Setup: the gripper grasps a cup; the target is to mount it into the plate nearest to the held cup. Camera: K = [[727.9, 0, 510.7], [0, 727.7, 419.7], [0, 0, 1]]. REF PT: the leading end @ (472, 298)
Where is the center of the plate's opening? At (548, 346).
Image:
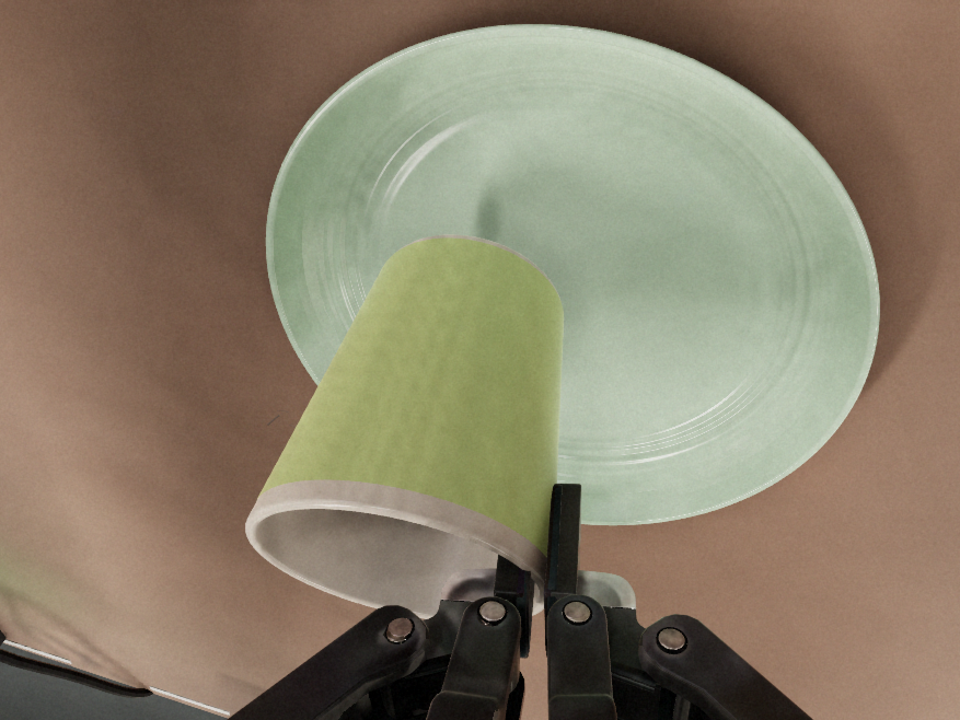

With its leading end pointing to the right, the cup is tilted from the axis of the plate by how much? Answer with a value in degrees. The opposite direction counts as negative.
-6

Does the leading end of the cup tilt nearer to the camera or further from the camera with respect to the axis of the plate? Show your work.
Leading end at (472, 298)
50 mm back along its center line: (435, 436)
If it were straight, that would be at (422, 412)
The difference has a component of 20.8 px further from the camera
At about 2.34 px/mm, that's 20.8 / 2.34 = 8.9 mm
Its back end leans asin(8.9 / 50) = 10° that way, so its leading end points nearer to the camera
Answer: Nearer

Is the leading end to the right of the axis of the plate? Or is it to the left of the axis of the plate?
Left

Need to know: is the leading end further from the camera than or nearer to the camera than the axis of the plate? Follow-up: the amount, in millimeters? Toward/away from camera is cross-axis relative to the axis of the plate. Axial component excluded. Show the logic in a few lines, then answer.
Leading end at (472, 298), plate at (548, 346)
Gap along the axis ≈ 8.9 mm
Pushed straight in, it lands at (480, 281)
Its miss has a component of 37.4 px nearer to the camera
Scale that way ≈ 2.34 px/mm
Offset = 37.4 / 2.34 = 16.0 mm
Answer: Nearer, 16.0 mm

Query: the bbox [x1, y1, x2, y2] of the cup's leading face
[385, 231, 561, 353]

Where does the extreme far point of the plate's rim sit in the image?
(481, 499)
